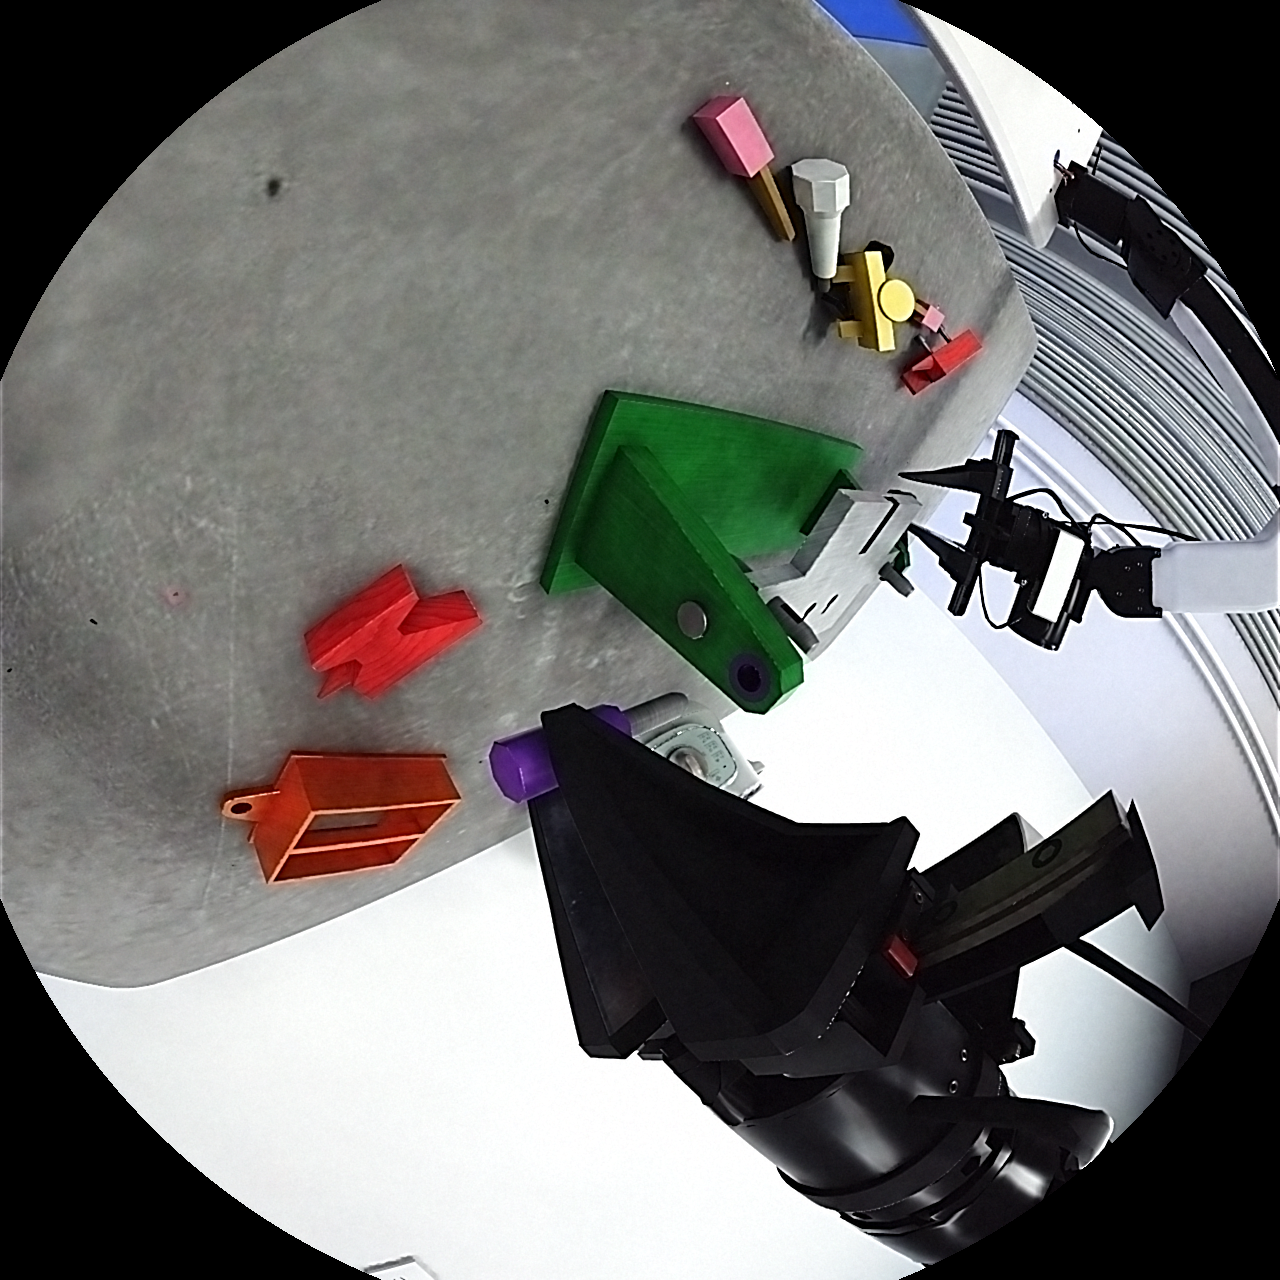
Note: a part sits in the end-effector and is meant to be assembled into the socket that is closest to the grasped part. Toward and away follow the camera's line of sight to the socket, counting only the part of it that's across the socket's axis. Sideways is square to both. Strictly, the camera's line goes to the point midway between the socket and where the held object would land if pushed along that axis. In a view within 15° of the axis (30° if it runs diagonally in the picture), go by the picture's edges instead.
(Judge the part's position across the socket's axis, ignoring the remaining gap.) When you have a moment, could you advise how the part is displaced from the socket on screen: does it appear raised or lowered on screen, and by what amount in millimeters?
Raised, 3 mm

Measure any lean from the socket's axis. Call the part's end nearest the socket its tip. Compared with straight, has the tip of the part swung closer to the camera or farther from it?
farther

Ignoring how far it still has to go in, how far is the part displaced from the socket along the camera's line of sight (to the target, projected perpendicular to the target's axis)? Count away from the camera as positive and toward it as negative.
+2 mm
